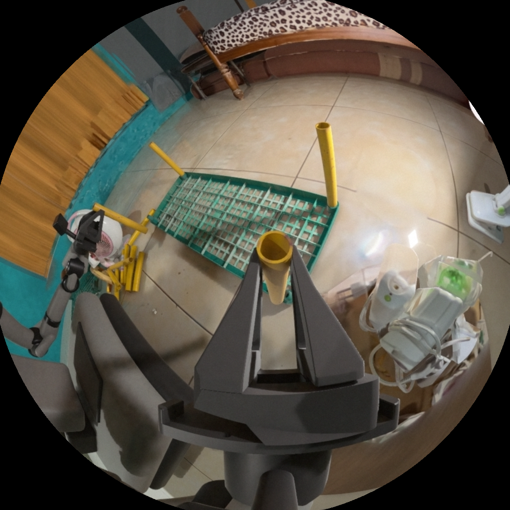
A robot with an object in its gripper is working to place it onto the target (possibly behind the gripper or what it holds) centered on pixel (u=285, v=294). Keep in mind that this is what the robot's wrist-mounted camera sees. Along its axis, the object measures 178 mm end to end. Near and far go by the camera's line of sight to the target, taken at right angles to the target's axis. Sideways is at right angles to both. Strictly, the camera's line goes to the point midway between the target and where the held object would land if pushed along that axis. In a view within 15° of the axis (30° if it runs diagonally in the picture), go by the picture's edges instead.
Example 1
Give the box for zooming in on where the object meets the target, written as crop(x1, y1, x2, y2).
crop(220, 250, 320, 350)
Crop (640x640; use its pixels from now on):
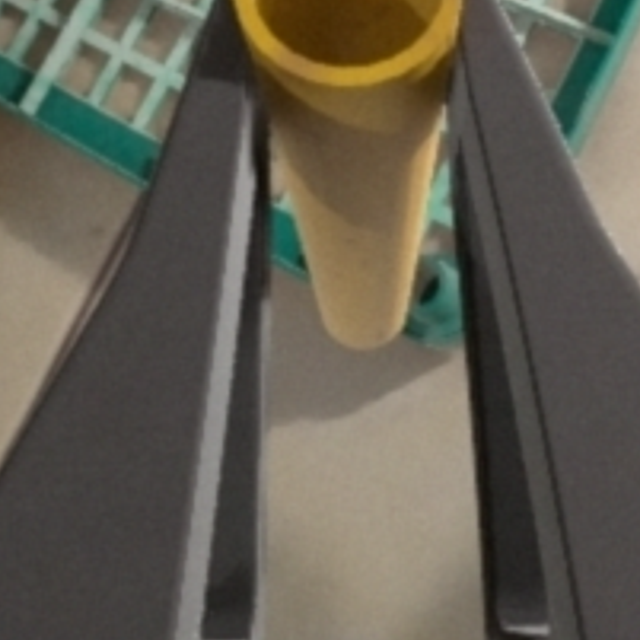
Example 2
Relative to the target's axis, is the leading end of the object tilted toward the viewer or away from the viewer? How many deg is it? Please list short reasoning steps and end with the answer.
Leading end at (363, 307)
50 mm back along its center line: (362, 266)
If it were straight, that would be at (291, 276)
The difference has a component of 54.5 px toward the viewer
At about 4.95 px/mm, that's 54.5 / 4.95 = 11.0 mm
Its rear end leans asin(11.0 / 50) = 13° that way, so its leading end points away from the viewer
So: 13° away
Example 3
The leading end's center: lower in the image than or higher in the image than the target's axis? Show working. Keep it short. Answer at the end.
Leading end at (363, 307), target at (416, 283)
Gap along the axis ≈ 26.8 mm
Pushed straight on, it lands at (392, 320)
Its miss has a component of 44.1 px toward the bottom of the picture
Scale that way ≈ 3.98 px/mm
Offset = 44.1 / 3.98 = 11.1 mm
So: Lower
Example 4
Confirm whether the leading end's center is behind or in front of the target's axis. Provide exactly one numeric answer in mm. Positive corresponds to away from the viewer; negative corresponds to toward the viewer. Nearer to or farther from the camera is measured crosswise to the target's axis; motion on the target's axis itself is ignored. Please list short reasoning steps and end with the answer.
Leading end at (363, 307), target at (416, 283)
Gap along the axis ≈ 26.8 mm
Pushed straight on, it lands at (392, 320)
Its miss has a component of 4.1 px away from the viewer
Scale that way ≈ 3.8 px/mm
Offset = 4.1 / 3.8 = 1.1 mm
So: 1.1
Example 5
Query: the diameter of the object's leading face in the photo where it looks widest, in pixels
85
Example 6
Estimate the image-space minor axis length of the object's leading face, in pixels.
83
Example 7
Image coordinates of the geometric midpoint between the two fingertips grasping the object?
(351, 2)
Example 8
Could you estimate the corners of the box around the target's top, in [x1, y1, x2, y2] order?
[387, 253, 447, 314]
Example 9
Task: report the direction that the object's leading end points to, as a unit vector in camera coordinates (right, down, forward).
[0.12, 0.38, 0.92]
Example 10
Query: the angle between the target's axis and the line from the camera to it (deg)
16
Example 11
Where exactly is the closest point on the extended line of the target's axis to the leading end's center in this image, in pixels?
(390, 267)
